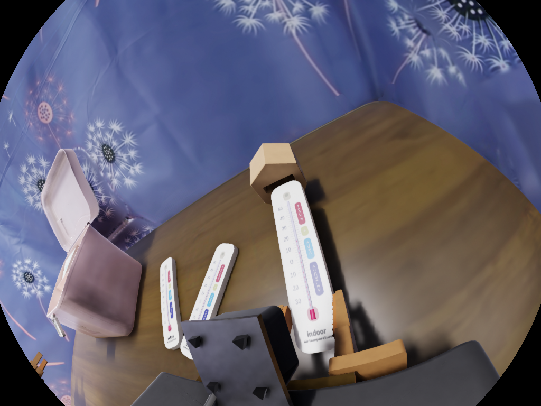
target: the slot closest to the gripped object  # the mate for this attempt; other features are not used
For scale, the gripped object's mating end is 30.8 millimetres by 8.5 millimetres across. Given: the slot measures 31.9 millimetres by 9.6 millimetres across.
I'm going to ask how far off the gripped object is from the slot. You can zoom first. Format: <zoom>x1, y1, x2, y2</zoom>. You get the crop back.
<zoom>240, 140, 380, 280</zoom>
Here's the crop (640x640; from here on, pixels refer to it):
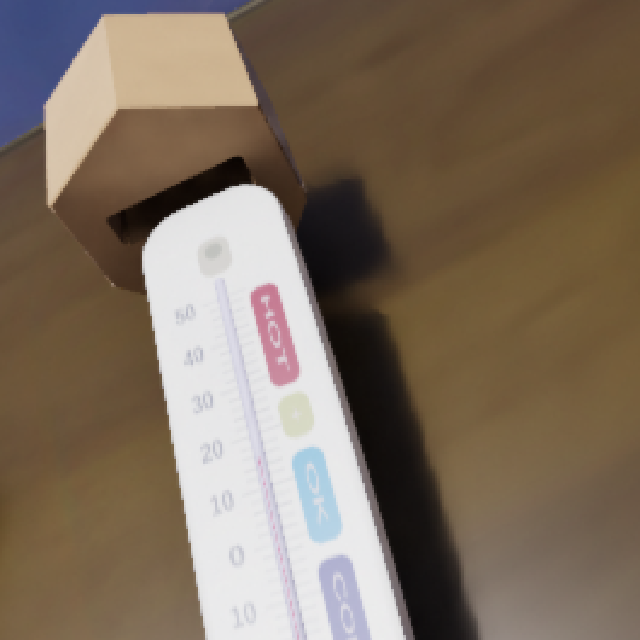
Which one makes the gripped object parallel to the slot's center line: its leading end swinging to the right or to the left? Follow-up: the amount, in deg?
Right, 0.3°
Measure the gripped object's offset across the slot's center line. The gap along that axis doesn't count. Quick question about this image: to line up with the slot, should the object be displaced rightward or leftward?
It should be displaced leftward.
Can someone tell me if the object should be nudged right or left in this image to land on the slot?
It should be nudged left.
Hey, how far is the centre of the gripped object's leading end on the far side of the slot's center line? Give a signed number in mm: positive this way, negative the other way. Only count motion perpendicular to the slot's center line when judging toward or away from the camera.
2
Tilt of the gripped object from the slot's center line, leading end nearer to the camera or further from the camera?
Nearer
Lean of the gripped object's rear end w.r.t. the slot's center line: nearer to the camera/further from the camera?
Further
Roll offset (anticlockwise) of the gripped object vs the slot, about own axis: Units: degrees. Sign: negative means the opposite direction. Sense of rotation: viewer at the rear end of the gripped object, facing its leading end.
0.4
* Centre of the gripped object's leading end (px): [208, 210]
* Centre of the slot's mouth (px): [181, 202]
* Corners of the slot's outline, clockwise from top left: [104, 219], [240, 154], [258, 185], [126, 247]
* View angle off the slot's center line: 39.4°
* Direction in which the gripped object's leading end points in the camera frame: [-0.13, -0.76, 0.63]
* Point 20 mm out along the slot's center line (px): [194, 266]
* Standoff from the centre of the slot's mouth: 3 mm
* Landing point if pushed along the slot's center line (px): [206, 202]
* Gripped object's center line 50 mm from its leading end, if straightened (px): [253, 395]
